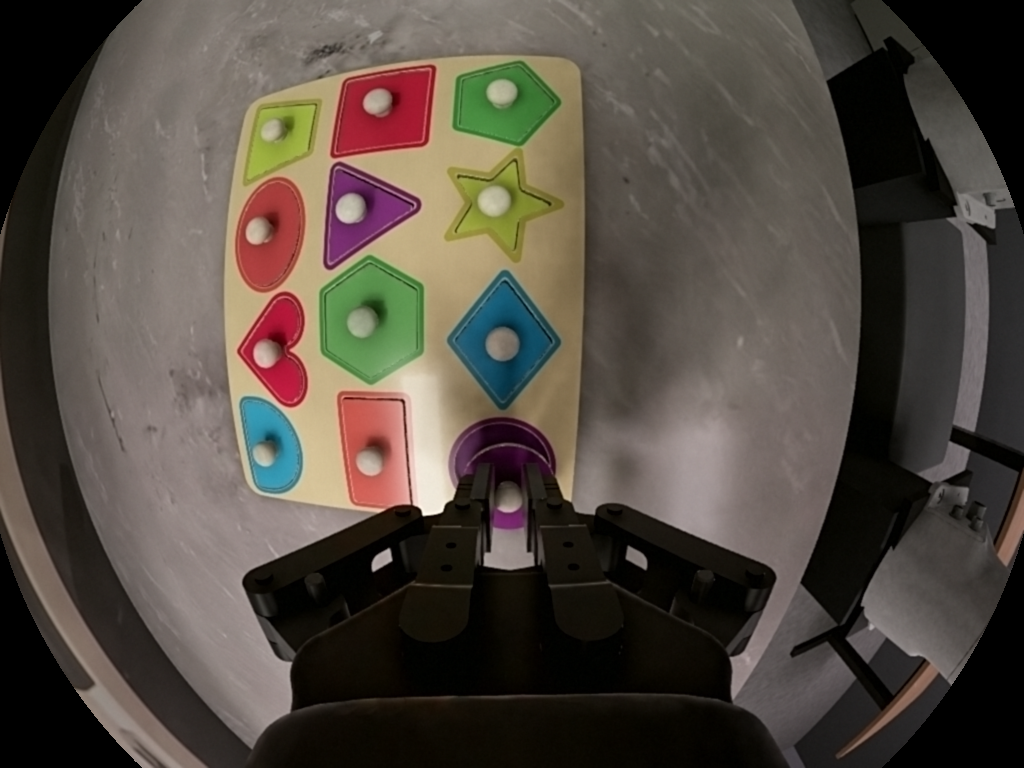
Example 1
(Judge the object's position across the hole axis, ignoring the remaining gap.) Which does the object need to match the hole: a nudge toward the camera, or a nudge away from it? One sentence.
It needs a nudge toward the camera.
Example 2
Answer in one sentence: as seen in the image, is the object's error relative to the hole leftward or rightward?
Its error is rightward.
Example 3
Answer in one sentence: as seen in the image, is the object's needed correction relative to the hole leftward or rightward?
Its needed correction is leftward.
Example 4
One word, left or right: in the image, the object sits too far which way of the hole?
right
